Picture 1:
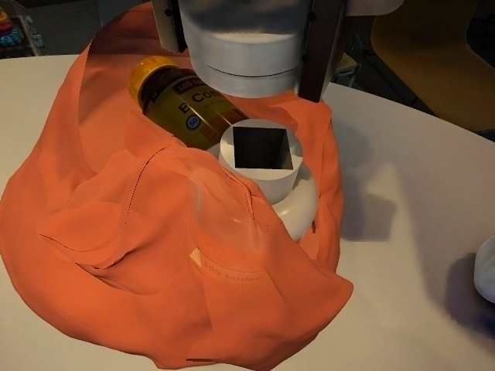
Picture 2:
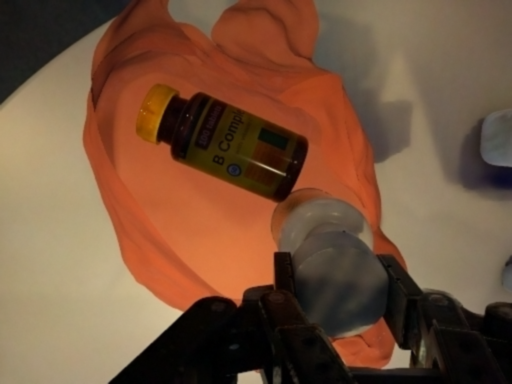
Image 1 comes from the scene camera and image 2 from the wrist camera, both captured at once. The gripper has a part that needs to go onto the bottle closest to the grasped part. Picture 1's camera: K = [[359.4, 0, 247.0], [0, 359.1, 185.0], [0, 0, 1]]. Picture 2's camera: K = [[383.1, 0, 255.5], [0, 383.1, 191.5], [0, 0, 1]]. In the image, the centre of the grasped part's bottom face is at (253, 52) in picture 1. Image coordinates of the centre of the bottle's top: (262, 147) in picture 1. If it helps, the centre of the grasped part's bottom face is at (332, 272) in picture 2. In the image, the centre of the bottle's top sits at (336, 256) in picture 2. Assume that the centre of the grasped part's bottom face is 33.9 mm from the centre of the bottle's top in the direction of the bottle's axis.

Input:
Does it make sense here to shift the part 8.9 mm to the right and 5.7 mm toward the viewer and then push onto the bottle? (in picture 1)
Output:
Not yet. Tilt the part's tail end 6° to the right and 8° away from the viewer, pivoting on its leading end. Then make that move, and guide it straight on.
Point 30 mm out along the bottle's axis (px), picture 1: (277, 79)
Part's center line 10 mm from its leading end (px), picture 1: (253, 23)
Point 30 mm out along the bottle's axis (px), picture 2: (352, 275)
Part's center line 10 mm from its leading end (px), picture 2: (336, 283)
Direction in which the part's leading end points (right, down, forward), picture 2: [0.03, -0.26, 0.97]
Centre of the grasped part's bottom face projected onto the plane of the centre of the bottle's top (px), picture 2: (317, 251)
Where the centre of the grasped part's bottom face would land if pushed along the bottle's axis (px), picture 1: (240, 132)
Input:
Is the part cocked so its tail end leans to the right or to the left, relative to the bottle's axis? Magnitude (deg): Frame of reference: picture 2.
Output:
4° left
